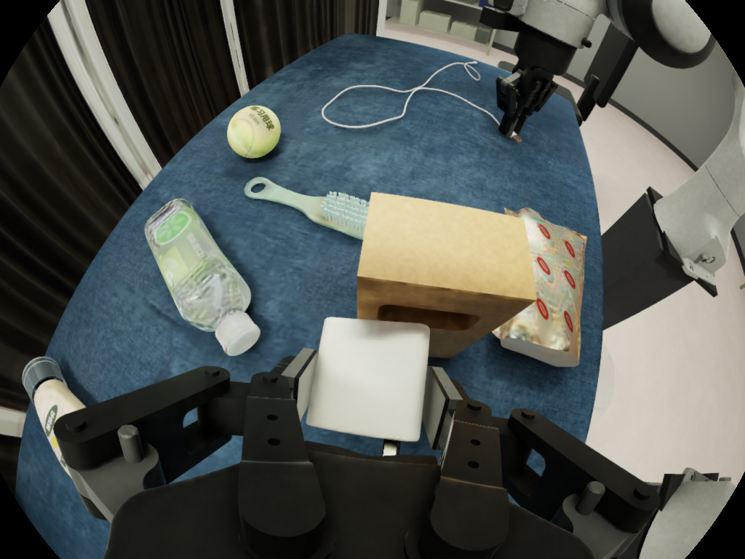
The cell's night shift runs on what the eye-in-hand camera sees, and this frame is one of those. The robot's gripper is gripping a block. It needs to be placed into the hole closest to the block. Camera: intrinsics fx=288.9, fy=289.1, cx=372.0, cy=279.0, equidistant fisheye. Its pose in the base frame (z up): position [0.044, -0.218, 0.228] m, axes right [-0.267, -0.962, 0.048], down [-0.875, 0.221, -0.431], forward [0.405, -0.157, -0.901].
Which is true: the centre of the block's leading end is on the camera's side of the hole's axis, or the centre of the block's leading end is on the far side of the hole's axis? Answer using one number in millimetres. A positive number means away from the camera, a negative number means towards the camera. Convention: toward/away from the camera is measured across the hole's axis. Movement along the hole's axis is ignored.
-3.3

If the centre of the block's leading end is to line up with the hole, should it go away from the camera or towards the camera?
Away

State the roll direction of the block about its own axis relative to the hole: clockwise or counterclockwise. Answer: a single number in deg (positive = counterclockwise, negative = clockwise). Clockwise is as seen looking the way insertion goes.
12.9

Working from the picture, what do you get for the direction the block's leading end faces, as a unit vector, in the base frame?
[0.92, -0.39, 0.00]

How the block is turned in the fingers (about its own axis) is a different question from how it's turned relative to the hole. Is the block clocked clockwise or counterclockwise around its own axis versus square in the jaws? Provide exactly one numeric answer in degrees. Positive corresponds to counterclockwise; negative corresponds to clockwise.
13.8

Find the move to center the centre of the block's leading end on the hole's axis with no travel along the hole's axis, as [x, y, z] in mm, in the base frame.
[-9.3, -22.3, -0.3]

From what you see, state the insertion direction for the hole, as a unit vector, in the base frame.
[0.92, -0.38, 0.00]

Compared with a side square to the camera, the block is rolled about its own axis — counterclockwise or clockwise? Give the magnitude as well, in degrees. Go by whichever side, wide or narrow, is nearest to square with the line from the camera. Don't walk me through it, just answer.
Counterclockwise, 11.1 deg

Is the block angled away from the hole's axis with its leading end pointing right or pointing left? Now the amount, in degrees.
Right, 0.6 deg

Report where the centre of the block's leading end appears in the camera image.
(378,328)

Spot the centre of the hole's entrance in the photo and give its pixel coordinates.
(427,319)

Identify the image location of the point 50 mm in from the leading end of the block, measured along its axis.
(363,431)

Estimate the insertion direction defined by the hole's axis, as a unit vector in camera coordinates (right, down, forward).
[0.12, -0.89, 0.43]

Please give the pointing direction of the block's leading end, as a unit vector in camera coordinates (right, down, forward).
[0.13, -0.89, 0.43]

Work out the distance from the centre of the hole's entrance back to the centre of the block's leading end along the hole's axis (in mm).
8.0 mm

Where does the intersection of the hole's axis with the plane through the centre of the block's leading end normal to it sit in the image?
(426,334)

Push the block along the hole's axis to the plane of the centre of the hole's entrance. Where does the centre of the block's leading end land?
(380,313)
